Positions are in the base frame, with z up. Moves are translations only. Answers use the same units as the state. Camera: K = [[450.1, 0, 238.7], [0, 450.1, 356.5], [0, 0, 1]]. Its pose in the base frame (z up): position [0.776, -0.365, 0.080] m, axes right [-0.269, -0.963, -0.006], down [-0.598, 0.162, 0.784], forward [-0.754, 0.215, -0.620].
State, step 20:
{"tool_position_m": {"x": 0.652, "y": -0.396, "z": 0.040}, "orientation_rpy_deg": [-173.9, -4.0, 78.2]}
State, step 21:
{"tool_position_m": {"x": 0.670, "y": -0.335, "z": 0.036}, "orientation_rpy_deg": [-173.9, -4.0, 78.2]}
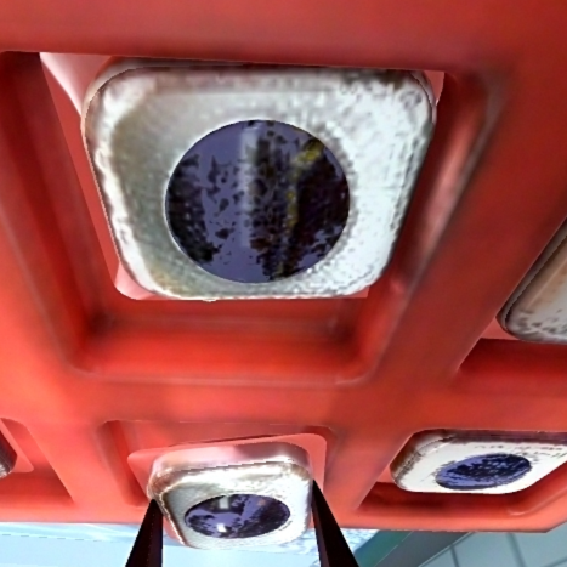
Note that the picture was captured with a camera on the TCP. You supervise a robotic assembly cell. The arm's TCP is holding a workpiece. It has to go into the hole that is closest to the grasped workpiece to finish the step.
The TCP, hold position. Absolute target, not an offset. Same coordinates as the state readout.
{"x": 0.670, "y": -0.335, "z": 0.036}

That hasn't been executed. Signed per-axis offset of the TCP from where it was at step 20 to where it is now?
{"x": 0.018, "y": 0.061, "z": -0.004}

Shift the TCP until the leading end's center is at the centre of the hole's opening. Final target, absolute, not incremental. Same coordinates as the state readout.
{"x": 0.663, "y": -0.327, "z": 0.030}
